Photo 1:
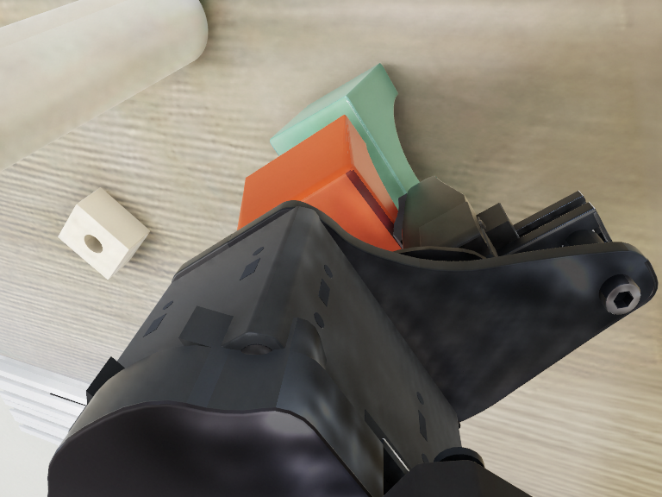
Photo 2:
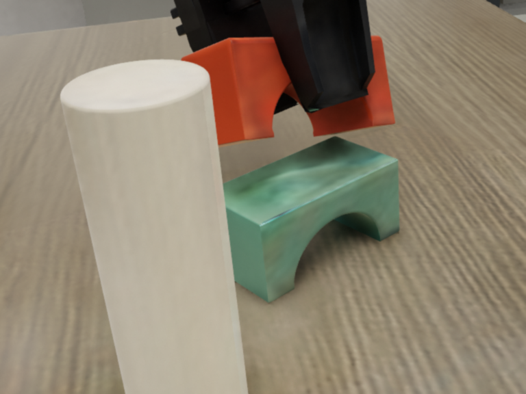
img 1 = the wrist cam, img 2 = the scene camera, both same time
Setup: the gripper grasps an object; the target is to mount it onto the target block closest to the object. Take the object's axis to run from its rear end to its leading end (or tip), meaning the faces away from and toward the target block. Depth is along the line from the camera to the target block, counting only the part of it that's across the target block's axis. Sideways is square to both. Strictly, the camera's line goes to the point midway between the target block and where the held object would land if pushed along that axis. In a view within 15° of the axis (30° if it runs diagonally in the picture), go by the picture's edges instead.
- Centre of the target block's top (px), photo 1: (360, 205)
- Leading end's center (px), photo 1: (356, 227)
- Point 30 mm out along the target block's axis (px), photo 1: (320, 264)
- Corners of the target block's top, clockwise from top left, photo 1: (266, 140), (346, 94), (454, 270), (372, 295)
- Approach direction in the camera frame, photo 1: [0.39, -0.56, 0.74]
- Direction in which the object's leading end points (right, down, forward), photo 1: [-0.04, -0.57, 0.82]
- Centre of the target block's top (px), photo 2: (302, 174)
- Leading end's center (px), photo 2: (295, 136)
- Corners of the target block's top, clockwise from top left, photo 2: (199, 192), (335, 134), (400, 158), (260, 225)
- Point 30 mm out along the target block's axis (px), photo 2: (296, 87)
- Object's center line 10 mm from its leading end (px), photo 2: (291, 105)
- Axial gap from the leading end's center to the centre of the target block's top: 12.1 mm
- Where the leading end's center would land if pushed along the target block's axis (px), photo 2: (298, 170)
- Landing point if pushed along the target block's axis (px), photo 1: (371, 205)

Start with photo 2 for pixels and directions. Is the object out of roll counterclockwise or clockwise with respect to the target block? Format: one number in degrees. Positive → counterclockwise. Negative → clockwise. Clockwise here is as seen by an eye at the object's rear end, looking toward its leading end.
-2

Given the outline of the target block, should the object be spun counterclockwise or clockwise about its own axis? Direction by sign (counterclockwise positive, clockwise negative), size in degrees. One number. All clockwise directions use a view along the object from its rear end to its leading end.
2

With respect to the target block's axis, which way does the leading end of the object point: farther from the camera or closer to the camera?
Closer

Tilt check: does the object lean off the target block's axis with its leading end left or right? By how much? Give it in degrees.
4° right

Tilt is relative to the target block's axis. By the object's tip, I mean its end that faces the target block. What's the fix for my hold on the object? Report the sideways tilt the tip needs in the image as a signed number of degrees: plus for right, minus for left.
-4°

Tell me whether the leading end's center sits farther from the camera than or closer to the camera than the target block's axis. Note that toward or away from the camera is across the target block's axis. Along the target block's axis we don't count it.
Farther

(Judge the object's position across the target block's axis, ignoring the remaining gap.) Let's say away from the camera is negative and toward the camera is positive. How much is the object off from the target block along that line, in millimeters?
-3.2 mm

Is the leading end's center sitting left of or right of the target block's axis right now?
Left

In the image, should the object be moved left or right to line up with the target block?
Right

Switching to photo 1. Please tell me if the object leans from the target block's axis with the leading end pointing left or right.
Left
